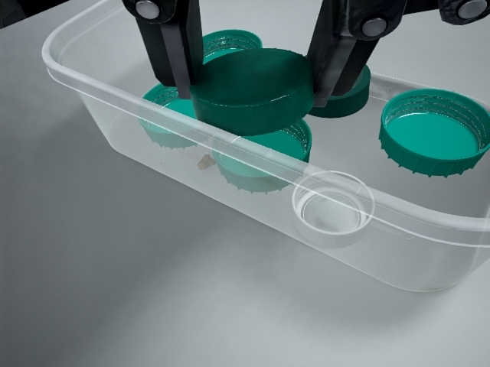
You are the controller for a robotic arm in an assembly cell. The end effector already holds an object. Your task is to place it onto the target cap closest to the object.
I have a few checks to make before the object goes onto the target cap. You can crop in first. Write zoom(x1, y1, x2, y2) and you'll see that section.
zoom(130, 0, 380, 250)
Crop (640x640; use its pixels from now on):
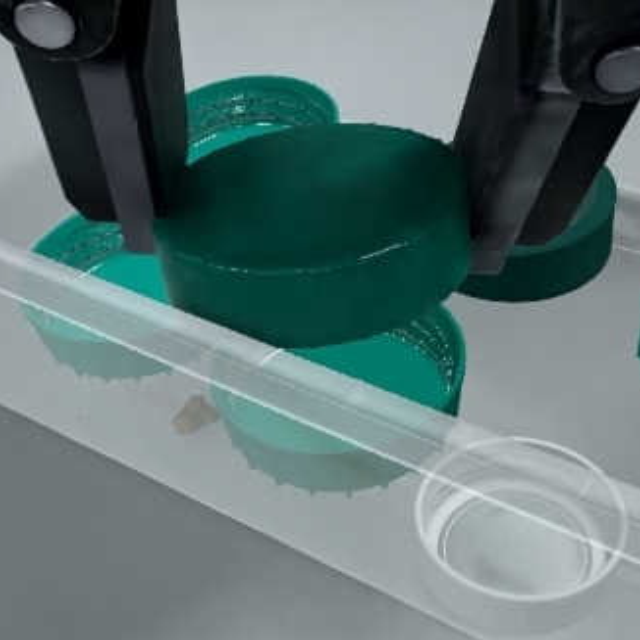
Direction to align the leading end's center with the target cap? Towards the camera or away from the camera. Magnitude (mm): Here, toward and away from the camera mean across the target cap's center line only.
6 mm away
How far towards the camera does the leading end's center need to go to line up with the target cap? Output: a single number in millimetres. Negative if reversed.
-6
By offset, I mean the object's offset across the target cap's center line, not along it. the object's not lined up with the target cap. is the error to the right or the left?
to the left
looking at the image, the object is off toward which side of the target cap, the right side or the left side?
the left side
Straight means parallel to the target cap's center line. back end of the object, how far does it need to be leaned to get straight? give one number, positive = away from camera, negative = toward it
-8°
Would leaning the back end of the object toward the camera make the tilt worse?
No
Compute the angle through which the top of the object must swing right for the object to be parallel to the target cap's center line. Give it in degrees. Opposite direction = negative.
0
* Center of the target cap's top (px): (335, 354)
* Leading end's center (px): (316, 259)
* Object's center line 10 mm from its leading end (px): (307, 189)
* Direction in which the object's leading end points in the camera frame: [0.13, 0.73, 0.67]
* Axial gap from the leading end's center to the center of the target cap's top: 23 mm
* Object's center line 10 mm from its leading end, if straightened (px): (308, 195)
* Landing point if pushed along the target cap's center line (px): (331, 381)
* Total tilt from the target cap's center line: 9°
